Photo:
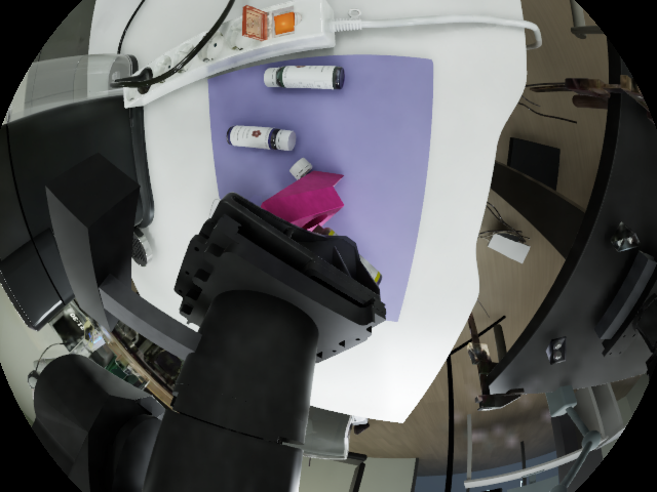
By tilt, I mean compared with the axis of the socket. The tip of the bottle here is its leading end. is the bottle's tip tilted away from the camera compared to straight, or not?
no

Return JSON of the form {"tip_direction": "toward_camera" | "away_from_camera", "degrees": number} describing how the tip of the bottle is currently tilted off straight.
{"tip_direction": "toward_camera", "degrees": 13}

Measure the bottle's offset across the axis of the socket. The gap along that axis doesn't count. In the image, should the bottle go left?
No

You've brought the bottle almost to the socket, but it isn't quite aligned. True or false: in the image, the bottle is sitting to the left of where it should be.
True

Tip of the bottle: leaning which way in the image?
Left

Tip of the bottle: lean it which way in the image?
Right
